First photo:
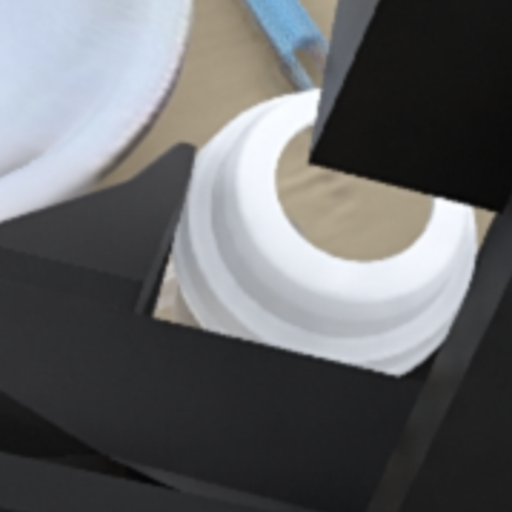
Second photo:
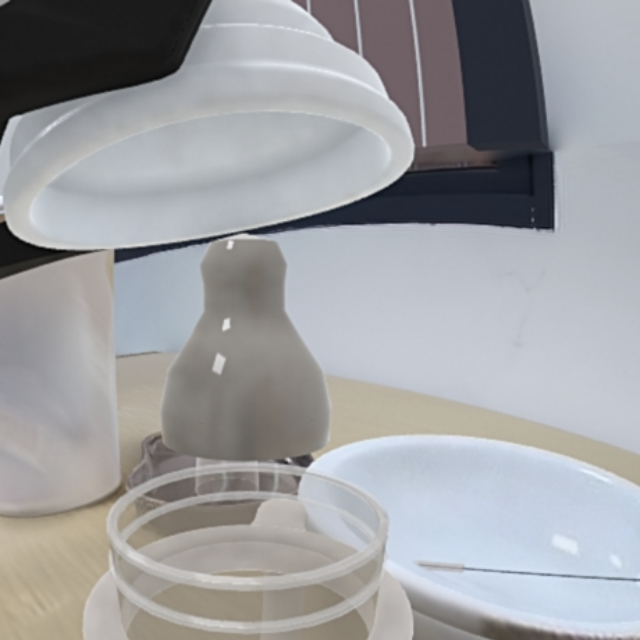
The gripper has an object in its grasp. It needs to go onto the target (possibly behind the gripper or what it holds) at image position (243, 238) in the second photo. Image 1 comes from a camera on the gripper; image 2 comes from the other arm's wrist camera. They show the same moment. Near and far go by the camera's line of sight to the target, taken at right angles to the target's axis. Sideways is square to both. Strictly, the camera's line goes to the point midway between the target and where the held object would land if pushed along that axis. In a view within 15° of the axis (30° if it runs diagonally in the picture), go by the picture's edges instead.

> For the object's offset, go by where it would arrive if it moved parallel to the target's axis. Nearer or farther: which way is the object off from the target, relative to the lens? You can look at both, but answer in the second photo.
Nearer

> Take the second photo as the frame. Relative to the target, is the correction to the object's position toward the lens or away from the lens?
Away from the lens

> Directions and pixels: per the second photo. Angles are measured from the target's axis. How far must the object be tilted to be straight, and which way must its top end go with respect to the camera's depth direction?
5.2 degrees, top end toward the camera

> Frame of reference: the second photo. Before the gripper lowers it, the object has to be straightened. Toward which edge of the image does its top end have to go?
Right

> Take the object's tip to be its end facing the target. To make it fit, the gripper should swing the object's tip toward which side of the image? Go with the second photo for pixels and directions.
Left

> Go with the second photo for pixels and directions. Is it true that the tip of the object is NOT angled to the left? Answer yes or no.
yes

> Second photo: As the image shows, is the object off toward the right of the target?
No
